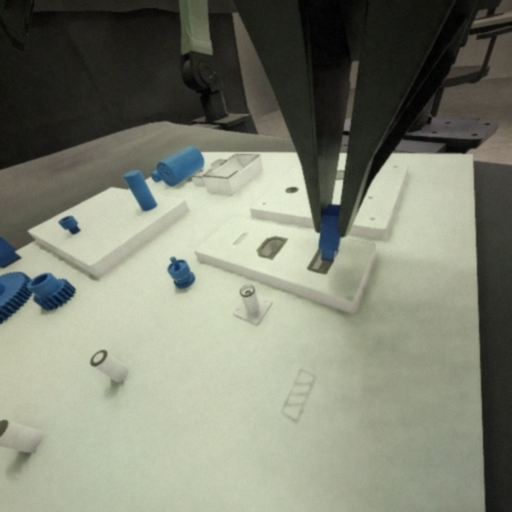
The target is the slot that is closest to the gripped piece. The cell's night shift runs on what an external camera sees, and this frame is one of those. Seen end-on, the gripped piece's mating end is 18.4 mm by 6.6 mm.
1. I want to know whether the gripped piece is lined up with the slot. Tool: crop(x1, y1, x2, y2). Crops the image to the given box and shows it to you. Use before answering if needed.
crop(270, 180, 400, 310)
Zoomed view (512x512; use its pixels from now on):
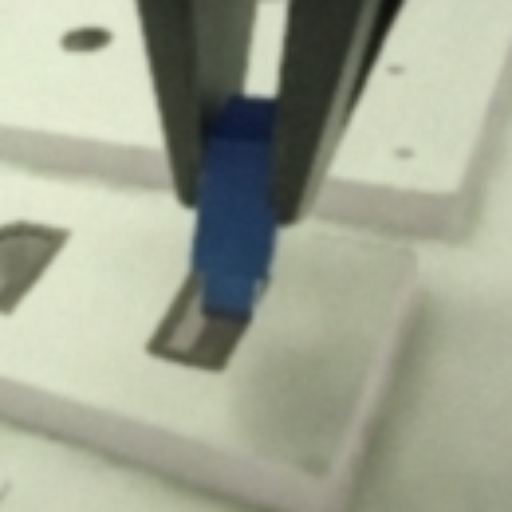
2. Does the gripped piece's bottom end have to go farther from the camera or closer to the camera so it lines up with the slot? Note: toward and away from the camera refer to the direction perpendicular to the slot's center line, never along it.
farther
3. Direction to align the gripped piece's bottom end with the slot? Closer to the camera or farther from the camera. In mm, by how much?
farther, 7 mm
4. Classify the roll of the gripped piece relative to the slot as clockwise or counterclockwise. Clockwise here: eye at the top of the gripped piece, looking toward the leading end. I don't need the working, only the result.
counterclockwise
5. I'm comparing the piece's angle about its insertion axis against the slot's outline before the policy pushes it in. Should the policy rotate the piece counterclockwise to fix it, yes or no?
No.
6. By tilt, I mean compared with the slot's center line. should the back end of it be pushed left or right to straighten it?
left
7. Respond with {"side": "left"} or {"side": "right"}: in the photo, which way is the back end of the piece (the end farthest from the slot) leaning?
{"side": "right"}
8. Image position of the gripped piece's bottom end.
x=238, y=274
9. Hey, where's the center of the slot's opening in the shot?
x=210, y=311
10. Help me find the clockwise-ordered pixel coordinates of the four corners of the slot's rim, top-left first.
x=209, y=268, x=254, y=278, x=211, y=359, x=163, y=345
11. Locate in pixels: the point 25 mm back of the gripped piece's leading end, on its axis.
x=254, y=123
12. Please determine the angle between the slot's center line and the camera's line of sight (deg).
47°
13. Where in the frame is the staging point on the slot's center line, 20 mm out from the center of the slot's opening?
x=210, y=208
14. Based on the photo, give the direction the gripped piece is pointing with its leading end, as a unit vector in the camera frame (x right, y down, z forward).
[0.15, 0.71, 0.69]
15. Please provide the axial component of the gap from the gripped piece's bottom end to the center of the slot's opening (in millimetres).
14 mm
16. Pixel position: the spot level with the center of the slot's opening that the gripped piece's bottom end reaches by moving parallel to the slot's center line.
x=236, y=345
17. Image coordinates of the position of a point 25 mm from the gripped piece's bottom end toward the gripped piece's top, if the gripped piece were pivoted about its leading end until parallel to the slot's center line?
x=244, y=118
